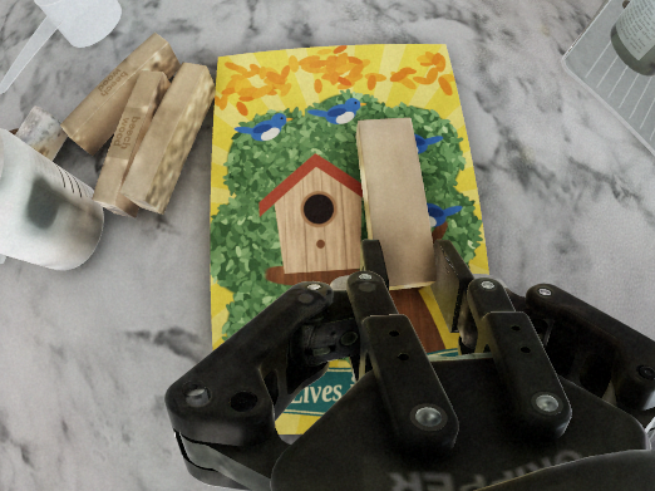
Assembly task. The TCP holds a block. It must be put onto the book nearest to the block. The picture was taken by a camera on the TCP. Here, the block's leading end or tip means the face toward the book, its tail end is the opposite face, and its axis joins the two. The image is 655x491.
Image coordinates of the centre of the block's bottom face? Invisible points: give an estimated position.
(391, 207)
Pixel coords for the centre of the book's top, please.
(347, 215)
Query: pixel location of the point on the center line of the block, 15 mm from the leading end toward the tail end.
(396, 195)
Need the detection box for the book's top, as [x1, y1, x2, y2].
[217, 43, 502, 435]
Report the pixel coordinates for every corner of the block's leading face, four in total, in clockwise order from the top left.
(355, 135), (405, 133), (429, 286), (373, 292)
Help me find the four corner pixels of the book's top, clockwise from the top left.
(217, 56), (446, 43), (502, 411), (217, 435)
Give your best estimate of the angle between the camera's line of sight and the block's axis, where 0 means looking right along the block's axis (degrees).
21°
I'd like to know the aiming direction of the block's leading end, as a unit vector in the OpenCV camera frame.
[-0.02, 0.28, 0.96]
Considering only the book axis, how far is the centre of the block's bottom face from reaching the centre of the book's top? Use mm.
5 mm
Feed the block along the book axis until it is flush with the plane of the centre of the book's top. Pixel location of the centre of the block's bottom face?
(389, 210)
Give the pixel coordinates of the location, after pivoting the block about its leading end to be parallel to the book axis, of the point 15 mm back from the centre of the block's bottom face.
(395, 196)
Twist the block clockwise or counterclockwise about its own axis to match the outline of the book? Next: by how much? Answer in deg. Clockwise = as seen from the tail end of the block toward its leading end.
Clockwise, 1°
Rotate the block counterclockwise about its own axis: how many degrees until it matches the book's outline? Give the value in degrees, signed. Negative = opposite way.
-1
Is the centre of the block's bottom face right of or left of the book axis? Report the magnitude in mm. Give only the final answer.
Right, 18 mm
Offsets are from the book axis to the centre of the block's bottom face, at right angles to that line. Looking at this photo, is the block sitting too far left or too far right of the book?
It's sitting too far right.
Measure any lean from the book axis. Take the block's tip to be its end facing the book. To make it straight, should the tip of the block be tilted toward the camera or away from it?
The tip should be tilted 3° away from the camera.
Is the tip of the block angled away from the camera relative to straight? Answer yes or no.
no
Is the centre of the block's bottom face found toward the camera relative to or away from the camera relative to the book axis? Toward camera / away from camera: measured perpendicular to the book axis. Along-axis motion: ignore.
Away
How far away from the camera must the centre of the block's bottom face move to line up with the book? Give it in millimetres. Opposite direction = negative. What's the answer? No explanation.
-8
